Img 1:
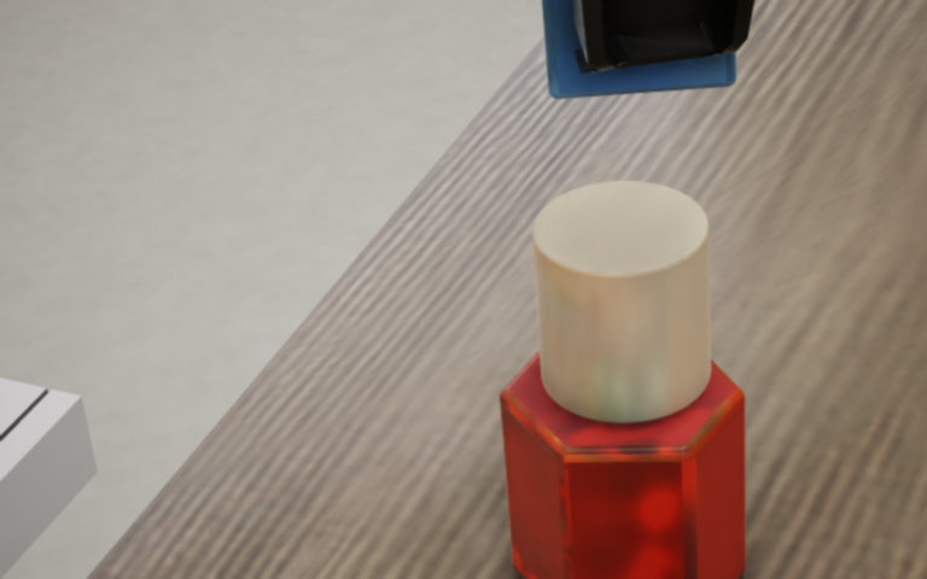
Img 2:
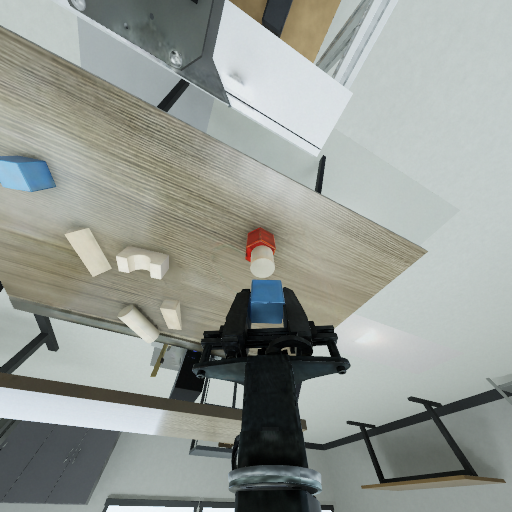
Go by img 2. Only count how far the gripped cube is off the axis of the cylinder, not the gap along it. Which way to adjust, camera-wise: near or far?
Near.

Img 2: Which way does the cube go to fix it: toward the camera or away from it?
Toward the camera, 4.3 mm.

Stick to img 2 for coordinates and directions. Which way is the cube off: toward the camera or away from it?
Away from the camera, 4.3 mm.

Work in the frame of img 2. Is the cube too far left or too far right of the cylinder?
right

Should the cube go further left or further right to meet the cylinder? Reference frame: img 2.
left
